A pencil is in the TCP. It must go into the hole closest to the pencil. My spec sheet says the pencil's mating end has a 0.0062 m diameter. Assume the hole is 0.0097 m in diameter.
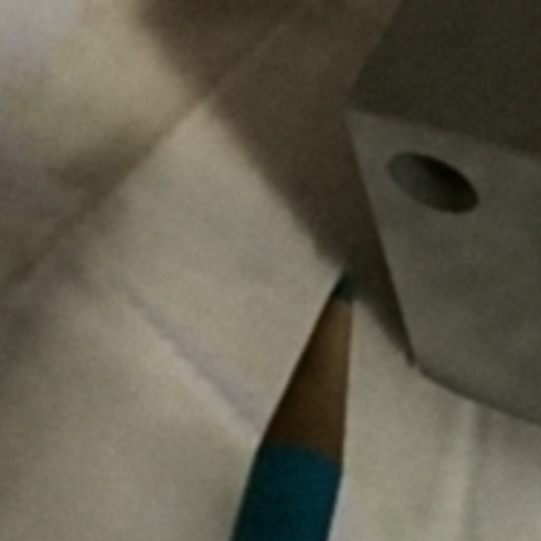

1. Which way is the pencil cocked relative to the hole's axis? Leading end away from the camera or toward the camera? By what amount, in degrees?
11 degrees away
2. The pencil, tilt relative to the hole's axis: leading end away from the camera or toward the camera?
away
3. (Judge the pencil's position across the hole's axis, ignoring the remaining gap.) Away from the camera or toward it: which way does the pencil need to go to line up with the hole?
toward
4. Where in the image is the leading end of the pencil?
[353, 250]
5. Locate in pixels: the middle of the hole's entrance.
[432, 183]
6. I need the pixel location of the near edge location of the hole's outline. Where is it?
[443, 161]
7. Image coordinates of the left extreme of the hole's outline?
[387, 161]
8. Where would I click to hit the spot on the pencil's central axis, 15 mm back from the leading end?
[313, 404]
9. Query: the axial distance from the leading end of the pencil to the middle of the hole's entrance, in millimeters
9.3
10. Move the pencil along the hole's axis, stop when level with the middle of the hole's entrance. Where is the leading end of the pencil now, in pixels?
[393, 171]
